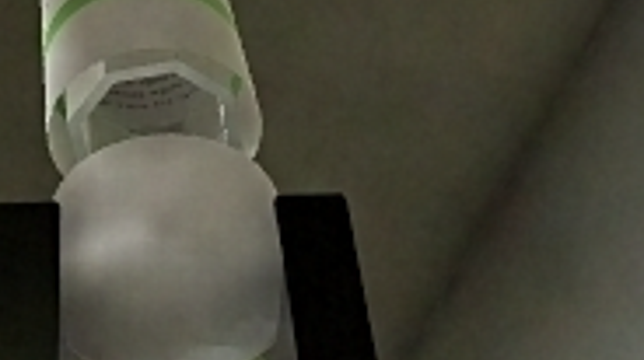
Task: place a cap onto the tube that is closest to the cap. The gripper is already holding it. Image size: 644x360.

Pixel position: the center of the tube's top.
x=155, y=135
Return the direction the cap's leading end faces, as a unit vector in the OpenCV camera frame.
[-0.07, -0.71, 0.70]
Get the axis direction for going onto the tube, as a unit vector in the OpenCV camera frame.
[-0.10, -0.71, 0.70]
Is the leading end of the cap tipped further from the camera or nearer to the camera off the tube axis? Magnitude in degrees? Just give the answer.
0 degrees
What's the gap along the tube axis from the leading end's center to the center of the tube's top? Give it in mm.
9.2 mm
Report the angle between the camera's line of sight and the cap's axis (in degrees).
43
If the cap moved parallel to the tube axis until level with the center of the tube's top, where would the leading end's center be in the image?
x=157, y=165
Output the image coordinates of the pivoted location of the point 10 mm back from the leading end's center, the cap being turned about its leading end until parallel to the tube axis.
x=174, y=286
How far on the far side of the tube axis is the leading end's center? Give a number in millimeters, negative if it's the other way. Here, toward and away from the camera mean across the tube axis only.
4.4
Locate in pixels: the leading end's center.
x=165, y=220
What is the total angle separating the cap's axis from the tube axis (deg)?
2
